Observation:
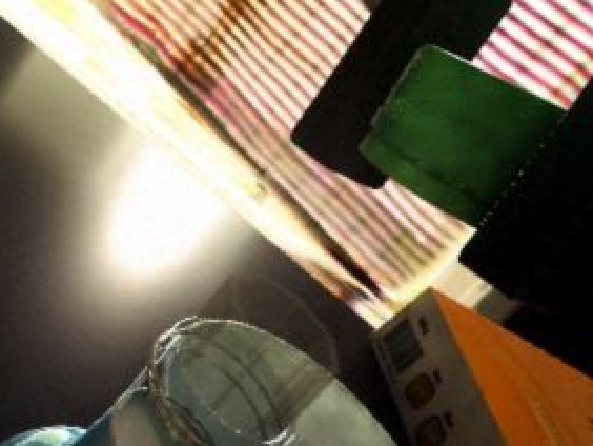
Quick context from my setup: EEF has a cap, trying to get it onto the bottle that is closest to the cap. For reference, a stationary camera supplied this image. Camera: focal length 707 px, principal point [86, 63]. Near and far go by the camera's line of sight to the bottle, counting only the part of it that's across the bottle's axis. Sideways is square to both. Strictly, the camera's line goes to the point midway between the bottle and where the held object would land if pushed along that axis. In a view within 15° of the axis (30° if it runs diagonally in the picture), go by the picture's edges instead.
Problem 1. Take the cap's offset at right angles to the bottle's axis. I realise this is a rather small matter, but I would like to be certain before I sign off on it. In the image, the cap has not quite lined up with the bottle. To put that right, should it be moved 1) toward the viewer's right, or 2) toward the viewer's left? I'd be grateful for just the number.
2
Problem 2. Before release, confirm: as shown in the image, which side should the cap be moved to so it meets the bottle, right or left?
Left
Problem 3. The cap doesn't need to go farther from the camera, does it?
No, it doesn't.
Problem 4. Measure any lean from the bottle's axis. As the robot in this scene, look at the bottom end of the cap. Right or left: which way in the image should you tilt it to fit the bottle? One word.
left
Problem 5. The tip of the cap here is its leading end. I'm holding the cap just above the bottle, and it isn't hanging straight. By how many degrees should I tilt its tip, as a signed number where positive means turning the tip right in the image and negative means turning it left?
-8°
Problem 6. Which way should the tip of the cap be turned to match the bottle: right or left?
Left
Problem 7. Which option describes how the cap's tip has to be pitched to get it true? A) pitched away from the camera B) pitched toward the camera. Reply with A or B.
A
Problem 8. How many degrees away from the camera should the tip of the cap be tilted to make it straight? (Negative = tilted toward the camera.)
4°
